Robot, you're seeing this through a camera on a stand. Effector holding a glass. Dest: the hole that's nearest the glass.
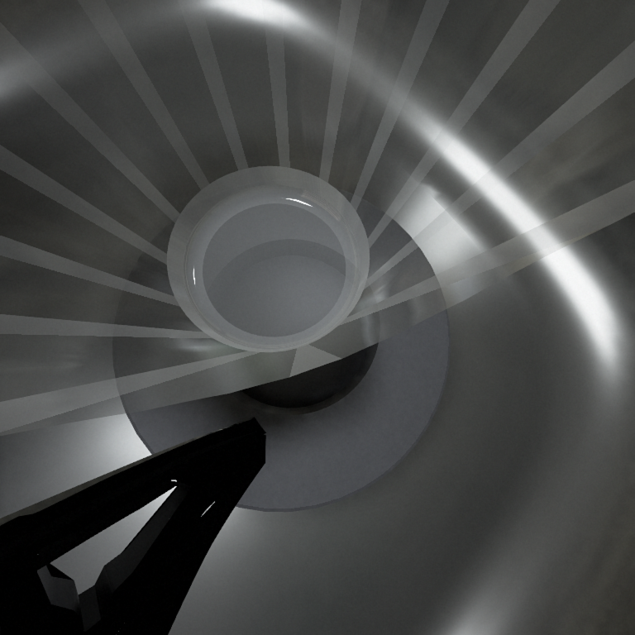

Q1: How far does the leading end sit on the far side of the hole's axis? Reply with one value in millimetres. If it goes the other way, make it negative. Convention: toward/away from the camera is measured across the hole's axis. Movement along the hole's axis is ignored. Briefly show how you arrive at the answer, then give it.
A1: Leading end at (275, 266), hole at (293, 319)
Gap along the axis ≈ 2.6 mm
Pushed straight in, it lands at (276, 269)
Its miss has a component of 52.6 px away from the camera
Scale that way ≈ 2.53 px/mm
Offset = 52.6 / 2.53 = 20.8 mm
Final answer: 20.8
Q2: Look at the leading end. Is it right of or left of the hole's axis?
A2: left
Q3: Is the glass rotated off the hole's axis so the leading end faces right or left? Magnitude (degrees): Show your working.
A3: Leading end at (275, 266)
50 mm back along its center line: (234, 137)
If it were straight, that would be at (248, 133)
The difference has a component of 14.3 px left
At about 6.35 px/mm, that's 14.3 / 6.35 = 2.3 mm
Its tail end leans asin(2.3 / 50) = 3° that way, so its leading end points right
Final answer: 3° right
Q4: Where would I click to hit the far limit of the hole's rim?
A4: (280, 239)
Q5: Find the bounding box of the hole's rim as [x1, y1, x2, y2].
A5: [200, 239, 379, 415]
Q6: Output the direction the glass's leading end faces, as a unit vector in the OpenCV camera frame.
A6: [-0.05, 0.19, 0.98]
